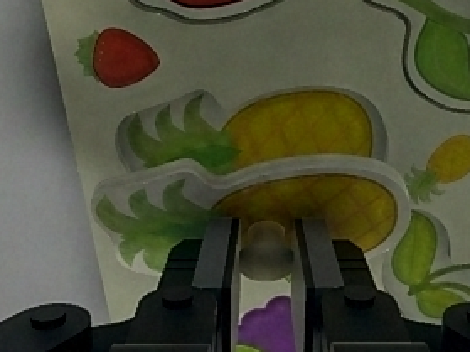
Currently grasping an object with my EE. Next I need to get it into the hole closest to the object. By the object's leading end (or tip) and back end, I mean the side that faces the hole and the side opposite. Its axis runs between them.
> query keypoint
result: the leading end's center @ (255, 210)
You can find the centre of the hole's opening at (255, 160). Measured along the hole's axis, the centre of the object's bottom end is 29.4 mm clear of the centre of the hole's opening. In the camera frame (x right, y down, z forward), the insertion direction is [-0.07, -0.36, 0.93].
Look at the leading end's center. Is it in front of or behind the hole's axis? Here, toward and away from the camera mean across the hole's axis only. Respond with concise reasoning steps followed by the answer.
Leading end at (255, 210), hole at (255, 160)
Gap along the axis ≈ 29.4 mm
Pushed straight in, it lands at (254, 153)
Its miss has a component of 6.9 px toward the viewer
Scale that way ≈ 3.49 px/mm
Offset = 6.9 / 3.49 = 2.0 mm
=> in front
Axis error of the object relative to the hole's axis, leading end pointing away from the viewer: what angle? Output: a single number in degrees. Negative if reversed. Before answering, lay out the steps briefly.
Leading end at (255, 210)
10 mm back along its center line: (255, 249)
If it were straight, that would be at (256, 235)
The difference has a component of 16.2 px away from the viewer
At about 4.12 px/mm, that's 16.2 / 4.12 = 3.9 mm
Its back end leans asin(3.9 / 10) = 23° that way, so its leading end points toward the viewer
=> -23
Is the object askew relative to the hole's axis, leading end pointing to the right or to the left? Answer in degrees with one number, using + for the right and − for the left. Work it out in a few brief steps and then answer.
Leading end at (255, 210)
10 mm back along its center line: (255, 249)
If it were straight, that would be at (256, 235)
The difference has a component of 1.4 px to the left
At about 4.79 px/mm, that's 1.4 / 4.79 = 0.3 mm
Its back end leans asin(0.3 / 10) = 2° that way, so its leading end points to the right
=> 2
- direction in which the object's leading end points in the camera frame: [-0.03, -0.70, 0.71]
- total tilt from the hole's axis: 23 degrees
